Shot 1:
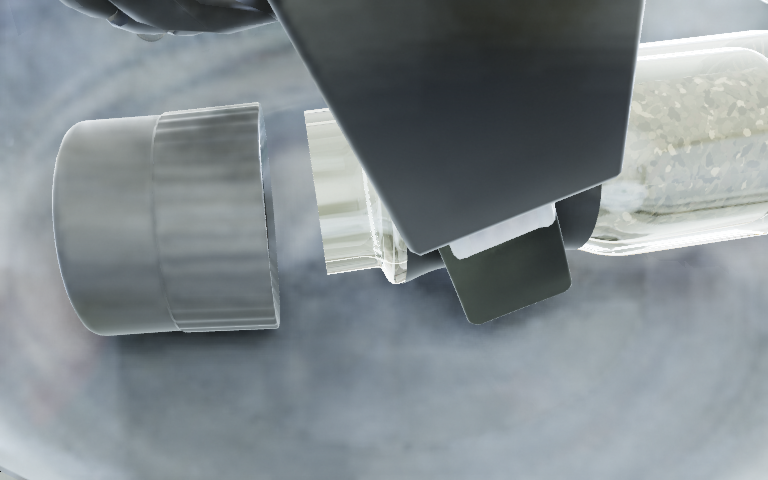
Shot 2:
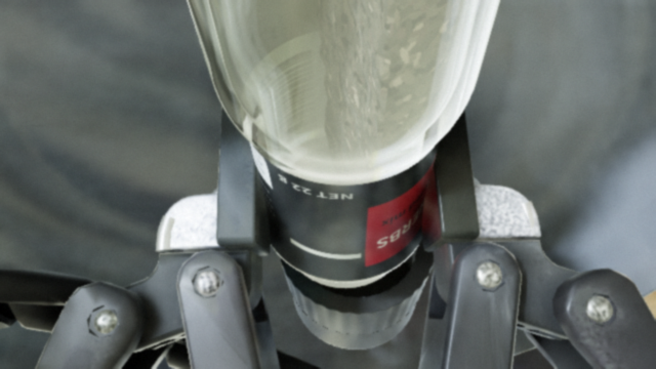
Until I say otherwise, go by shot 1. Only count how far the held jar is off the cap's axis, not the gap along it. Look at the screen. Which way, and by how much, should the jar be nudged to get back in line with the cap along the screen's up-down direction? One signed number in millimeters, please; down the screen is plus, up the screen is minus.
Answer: +3.7 mm
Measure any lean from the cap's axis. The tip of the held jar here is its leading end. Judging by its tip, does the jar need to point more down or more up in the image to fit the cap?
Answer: up
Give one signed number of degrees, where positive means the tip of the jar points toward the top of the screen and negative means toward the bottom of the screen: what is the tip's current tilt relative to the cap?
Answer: -3.7
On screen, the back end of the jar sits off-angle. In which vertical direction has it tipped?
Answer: Up
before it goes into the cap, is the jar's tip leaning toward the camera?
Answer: no
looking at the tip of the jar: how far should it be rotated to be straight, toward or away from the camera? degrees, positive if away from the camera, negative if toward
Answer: -2.1°
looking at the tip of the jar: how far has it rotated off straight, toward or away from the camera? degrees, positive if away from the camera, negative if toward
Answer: +2.1°
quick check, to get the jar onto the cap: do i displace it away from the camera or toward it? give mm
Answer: toward the camera, 1.4 mm
